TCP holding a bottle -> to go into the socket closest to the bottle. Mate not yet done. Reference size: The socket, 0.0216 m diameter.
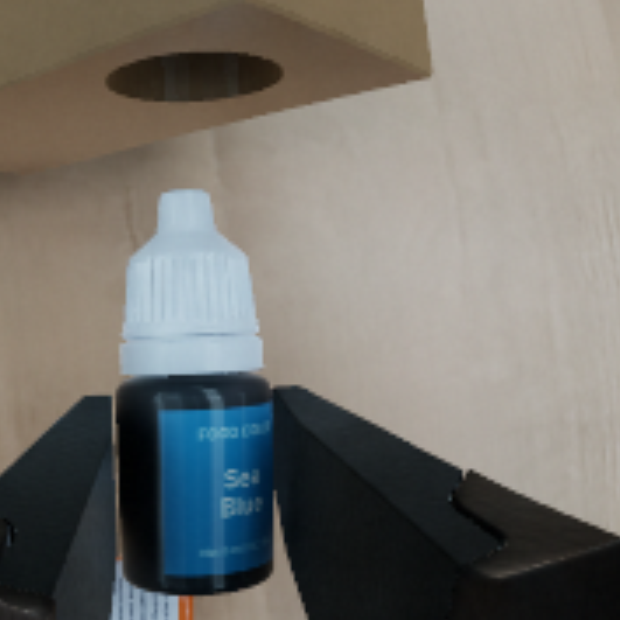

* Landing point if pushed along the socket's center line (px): [177, 87]
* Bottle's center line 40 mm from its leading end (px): [196, 521]
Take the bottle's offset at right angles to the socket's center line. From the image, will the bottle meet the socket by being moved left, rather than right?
No
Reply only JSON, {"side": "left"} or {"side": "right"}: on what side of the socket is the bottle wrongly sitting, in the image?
{"side": "left"}
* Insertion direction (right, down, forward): [-0.04, -1.00, 0.02]
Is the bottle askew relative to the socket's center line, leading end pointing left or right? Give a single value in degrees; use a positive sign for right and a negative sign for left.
0
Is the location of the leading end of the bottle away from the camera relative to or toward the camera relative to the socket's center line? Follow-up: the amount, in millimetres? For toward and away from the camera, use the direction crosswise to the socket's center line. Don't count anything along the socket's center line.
Away, 3.3 mm
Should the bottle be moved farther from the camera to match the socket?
No
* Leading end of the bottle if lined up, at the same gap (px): [201, 187]
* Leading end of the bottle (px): [184, 192]
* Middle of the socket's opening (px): [194, 79]
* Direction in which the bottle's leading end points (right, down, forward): [-0.04, -1.00, 0.02]
